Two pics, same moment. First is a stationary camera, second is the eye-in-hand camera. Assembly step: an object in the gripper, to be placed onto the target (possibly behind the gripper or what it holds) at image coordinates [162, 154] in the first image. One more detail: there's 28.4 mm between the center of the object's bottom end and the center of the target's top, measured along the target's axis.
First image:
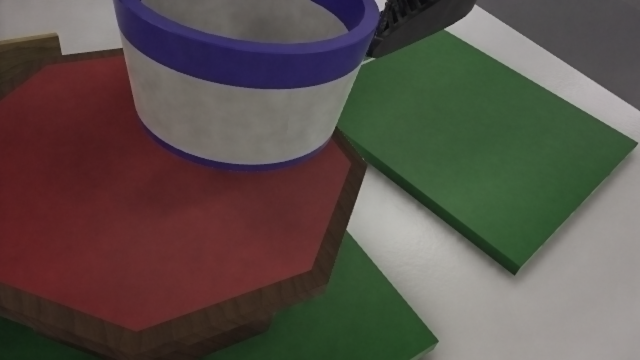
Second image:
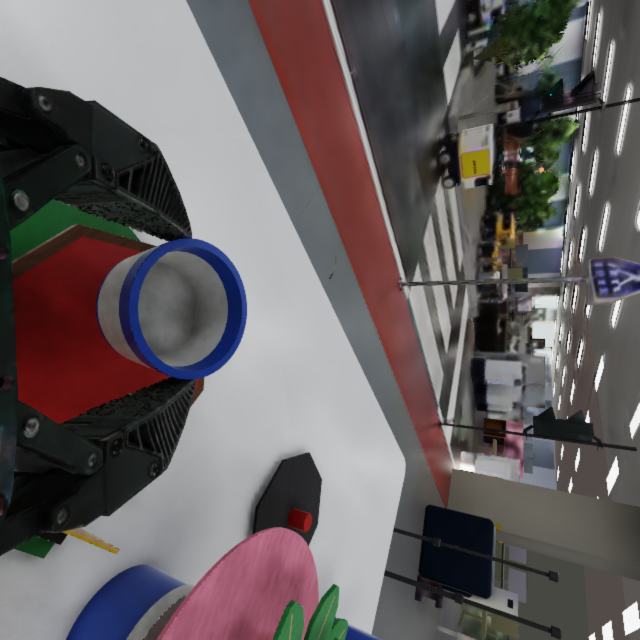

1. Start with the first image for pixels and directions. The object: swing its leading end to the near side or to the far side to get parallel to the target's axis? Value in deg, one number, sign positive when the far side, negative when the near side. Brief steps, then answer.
Leading end at [238, 109]
30 mm back along its center line: [247, 16]
If it were straight, that would be at [245, 19]
The difference has a component of 4.0 px to the far side
At about 1.9 px/mm, that's 4.0 / 1.9 = 2.1 mm
Its back end leans asin(2.1 / 30) = 4° that way, so its leading end points to the near side
Answer: 4
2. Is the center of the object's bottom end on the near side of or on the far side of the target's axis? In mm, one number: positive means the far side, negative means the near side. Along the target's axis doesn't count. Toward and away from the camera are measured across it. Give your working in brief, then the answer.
The first image: leading end at [238, 109], target at [162, 154]
The second image: leading end at [152, 308], target at [119, 352]
Let g be the gap along the axis, d the offset away from the first image's camera, and s the offset to the right in the first image
s ≈ 23.9 mm
In the first image it looks 13.0 mm out along the axis: 0.73 g + 0.68 d - 0.06 s = 13.0
In the second image it looks 12.0 mm out along the axis: 0.54 g - 0.72 d - 0.43 s = 12.0
Solving: g = 28.6 mm, d = -9.5 mm
Answer: -9.5
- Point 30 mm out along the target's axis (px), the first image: [158, 82]
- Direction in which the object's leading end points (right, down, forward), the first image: [-0.18, 0.75, 0.64]
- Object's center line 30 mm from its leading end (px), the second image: [187, 309]
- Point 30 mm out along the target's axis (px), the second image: [152, 355]
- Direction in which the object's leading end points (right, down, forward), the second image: [-0.83, -0.02, 0.55]
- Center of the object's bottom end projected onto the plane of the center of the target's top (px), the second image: [120, 308]
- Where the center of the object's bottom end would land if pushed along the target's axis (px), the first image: [233, 175]
